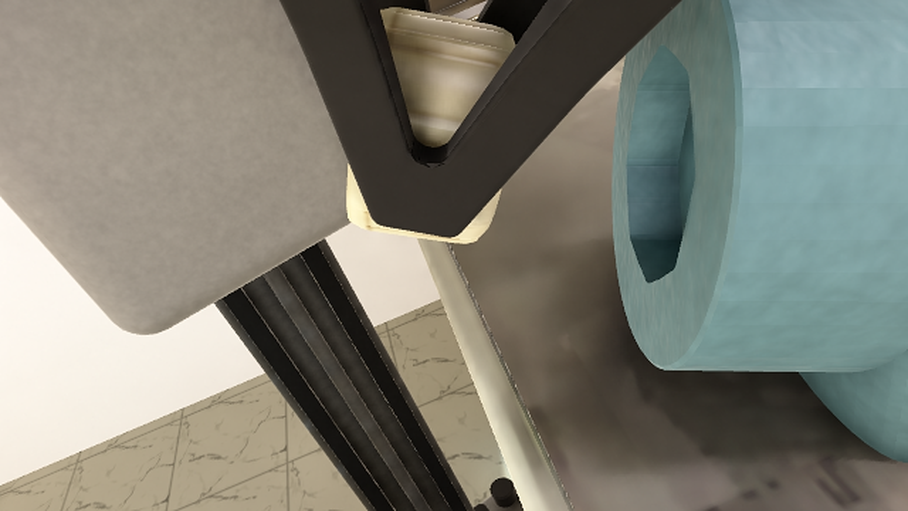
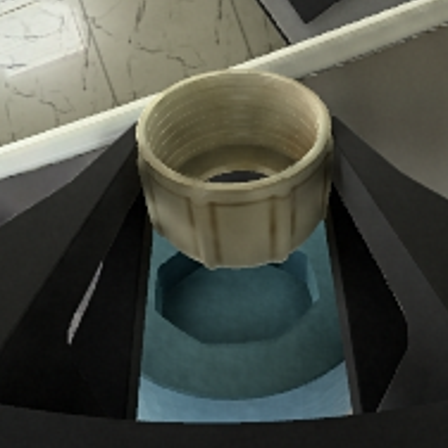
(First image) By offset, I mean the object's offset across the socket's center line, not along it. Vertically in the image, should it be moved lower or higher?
Lower
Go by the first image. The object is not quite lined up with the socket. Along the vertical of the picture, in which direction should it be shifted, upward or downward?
Downward
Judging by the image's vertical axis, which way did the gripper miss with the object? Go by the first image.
Up
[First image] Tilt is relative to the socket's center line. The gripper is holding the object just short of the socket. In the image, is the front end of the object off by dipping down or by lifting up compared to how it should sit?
down
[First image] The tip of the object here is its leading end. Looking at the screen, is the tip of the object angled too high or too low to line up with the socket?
Too low
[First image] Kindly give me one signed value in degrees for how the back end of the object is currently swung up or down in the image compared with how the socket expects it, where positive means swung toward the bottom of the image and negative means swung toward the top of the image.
-9°
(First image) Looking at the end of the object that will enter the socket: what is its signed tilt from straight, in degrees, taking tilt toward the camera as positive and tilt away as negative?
-5°
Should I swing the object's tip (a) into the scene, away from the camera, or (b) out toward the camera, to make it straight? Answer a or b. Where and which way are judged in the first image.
b
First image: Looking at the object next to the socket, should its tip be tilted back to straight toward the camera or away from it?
Its tip should be tilted back toward the camera.
